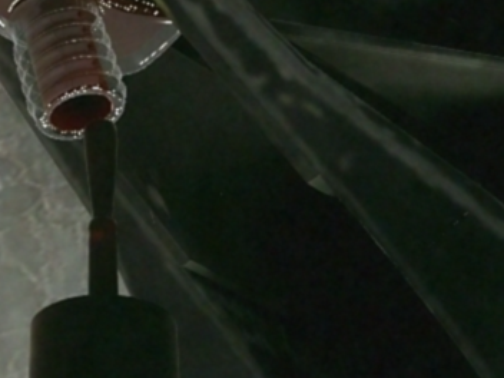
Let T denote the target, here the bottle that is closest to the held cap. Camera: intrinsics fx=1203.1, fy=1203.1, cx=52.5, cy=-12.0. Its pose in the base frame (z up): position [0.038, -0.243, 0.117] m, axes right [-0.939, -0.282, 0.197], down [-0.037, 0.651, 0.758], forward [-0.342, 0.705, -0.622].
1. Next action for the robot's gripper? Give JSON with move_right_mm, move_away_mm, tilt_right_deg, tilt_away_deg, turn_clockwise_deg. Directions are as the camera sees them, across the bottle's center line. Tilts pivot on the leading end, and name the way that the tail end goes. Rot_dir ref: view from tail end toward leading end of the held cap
{"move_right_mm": -1.9, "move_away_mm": 0.1, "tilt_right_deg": 12, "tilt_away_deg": 3, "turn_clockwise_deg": 0}
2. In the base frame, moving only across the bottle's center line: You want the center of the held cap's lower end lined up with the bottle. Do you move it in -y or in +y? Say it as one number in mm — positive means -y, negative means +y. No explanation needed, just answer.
-0.9
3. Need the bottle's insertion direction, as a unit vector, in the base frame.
[0.00, 0.00, -1.00]
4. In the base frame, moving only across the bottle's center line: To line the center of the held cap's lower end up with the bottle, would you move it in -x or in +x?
+x
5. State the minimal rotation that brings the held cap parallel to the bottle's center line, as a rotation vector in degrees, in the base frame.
[3, -12, 0]
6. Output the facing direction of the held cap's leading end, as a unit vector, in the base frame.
[-0.21, -0.05, -0.98]
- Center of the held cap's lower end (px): [100, 124]
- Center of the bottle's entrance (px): [80, 113]
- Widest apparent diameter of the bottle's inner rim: 63 px
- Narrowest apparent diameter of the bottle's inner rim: 33 px
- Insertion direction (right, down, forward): [-0.20, -0.76, 0.62]
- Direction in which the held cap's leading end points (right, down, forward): [0.02, -0.76, 0.65]
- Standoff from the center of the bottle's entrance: 2.2 mm
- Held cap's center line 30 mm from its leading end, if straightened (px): [166, 370]
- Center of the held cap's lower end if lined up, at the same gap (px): [84, 128]
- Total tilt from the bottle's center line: 13°
